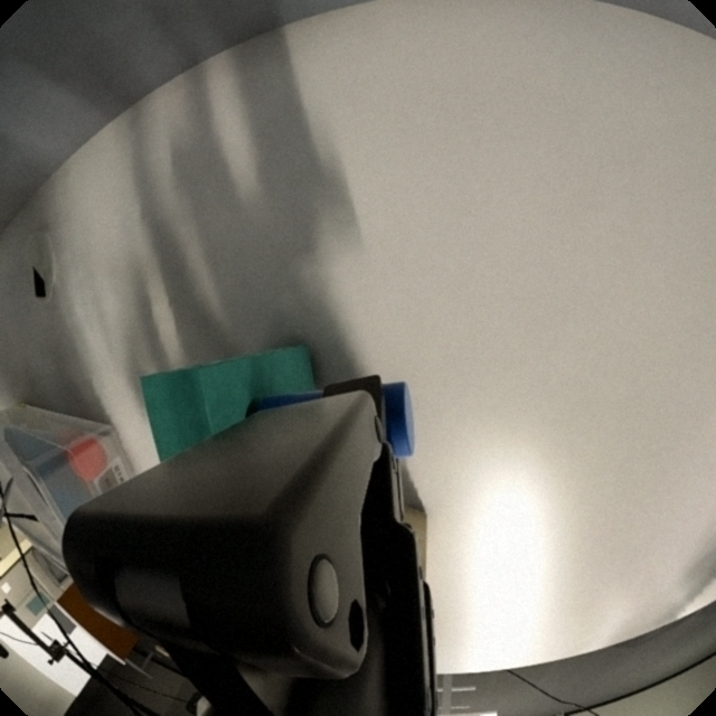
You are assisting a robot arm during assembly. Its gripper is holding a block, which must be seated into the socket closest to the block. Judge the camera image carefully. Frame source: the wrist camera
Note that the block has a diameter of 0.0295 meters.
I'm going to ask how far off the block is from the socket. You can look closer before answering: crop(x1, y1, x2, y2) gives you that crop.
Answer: crop(190, 290, 440, 540)
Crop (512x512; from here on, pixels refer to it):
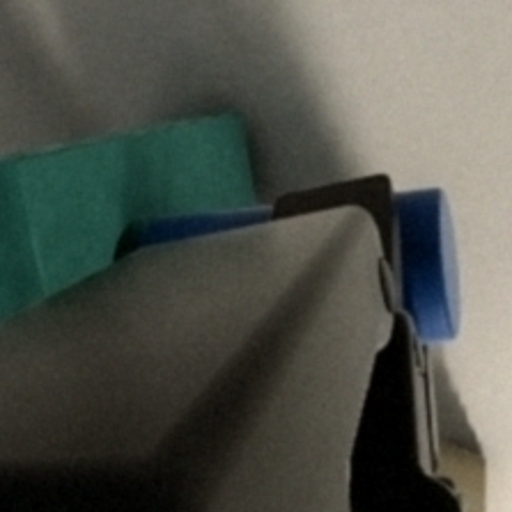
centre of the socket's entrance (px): [151, 286]
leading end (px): [167, 285]
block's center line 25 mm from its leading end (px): [276, 278]
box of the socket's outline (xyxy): [111, 215, 185, 357]
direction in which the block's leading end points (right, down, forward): [-0.96, 0.13, 0.24]
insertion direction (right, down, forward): [-0.96, 0.13, 0.24]
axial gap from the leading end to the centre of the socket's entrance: 2.6 mm
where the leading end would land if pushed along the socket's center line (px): [156, 285]

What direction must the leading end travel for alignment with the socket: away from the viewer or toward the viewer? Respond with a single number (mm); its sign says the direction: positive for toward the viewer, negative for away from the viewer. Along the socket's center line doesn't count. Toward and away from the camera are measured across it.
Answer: 2.2

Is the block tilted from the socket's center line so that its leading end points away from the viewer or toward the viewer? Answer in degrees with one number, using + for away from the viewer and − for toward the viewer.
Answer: -0.1
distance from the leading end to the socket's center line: 2.2 mm
